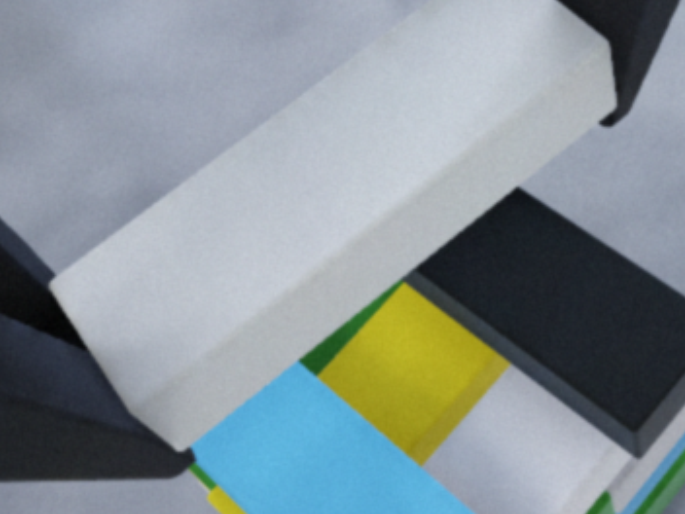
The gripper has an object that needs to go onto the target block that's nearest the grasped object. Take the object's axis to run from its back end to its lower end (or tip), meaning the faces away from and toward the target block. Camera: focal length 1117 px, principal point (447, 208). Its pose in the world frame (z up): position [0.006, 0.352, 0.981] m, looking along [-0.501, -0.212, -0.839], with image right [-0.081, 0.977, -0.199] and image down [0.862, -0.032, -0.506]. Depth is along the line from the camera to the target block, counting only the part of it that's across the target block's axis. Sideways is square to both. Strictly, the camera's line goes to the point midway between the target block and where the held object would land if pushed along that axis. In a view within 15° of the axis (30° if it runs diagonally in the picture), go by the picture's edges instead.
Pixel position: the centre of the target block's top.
(400, 366)
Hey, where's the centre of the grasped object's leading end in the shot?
(360, 219)
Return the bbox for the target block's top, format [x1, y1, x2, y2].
[307, 279, 497, 461]
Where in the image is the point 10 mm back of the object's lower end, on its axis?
(330, 161)
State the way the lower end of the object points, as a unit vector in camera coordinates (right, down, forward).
[0.20, 0.51, 0.84]
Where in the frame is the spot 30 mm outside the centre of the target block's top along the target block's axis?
(332, 252)
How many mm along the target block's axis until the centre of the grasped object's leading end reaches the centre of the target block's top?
38.2 mm
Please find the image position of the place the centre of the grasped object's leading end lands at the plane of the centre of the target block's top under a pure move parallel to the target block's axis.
(442, 373)
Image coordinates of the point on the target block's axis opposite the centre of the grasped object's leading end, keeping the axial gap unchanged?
(308, 212)
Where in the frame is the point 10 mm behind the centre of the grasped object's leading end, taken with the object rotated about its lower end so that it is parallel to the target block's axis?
(330, 161)
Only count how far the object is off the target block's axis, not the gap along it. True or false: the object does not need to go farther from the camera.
False
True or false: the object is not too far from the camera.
True
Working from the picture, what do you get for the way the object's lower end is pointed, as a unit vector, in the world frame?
[0.00, 0.00, -1.00]
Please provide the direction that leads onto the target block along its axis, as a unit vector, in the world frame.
[0.00, 0.00, -1.00]
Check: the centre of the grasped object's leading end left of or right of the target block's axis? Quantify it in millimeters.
right, 4.0 mm
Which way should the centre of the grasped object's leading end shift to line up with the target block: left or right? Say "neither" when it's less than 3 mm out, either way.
left
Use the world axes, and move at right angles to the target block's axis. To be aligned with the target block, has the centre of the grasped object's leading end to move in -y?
yes
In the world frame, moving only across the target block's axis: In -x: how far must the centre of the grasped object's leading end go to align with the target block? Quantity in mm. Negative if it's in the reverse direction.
0.9
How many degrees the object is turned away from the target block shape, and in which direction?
9° clockwise
